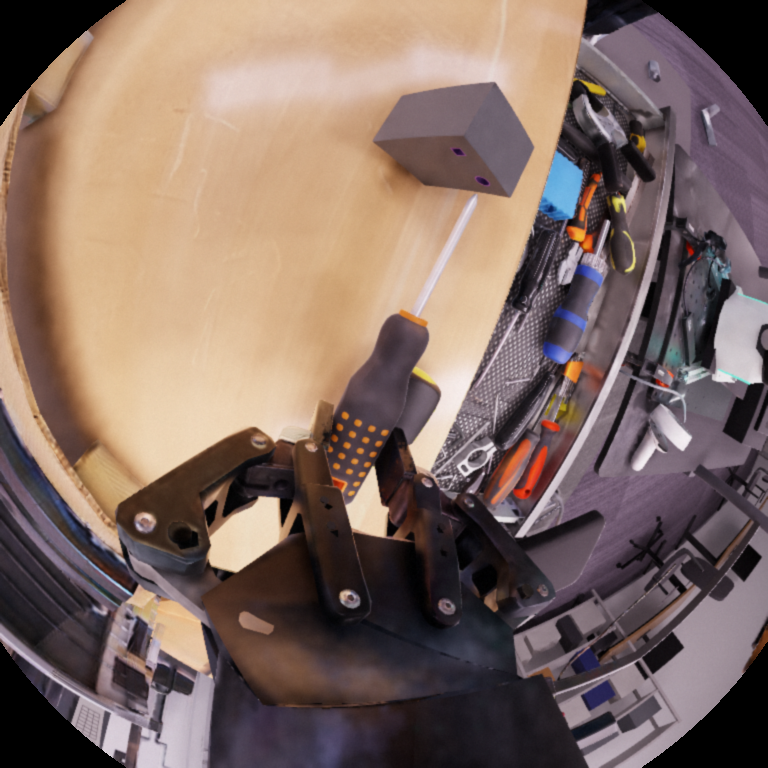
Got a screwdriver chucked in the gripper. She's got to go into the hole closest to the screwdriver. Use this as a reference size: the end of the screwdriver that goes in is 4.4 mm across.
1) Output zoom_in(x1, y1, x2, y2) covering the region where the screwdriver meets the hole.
zoom_in(430, 150, 530, 250)
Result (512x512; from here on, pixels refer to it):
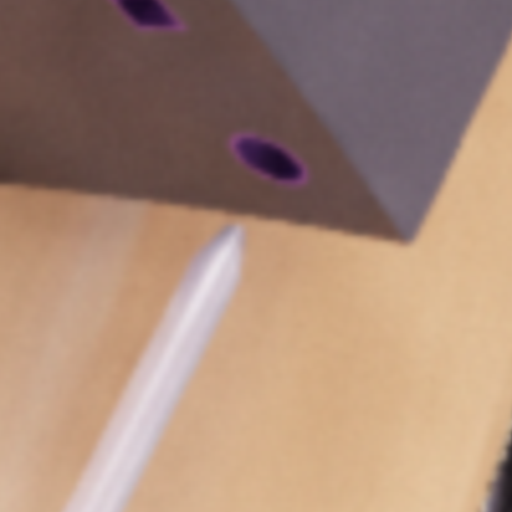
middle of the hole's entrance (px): (268, 160)
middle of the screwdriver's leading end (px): (236, 227)
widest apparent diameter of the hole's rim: 73 px
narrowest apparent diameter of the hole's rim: 30 px
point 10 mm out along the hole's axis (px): (222, 249)
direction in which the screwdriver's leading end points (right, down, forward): [0.43, -0.85, -0.29]
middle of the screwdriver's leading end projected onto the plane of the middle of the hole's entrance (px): (267, 168)

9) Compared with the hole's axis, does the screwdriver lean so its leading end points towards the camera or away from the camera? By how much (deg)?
towards, 2 degrees

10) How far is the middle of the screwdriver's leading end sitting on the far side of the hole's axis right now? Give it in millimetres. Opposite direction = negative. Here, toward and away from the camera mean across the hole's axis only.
1.7
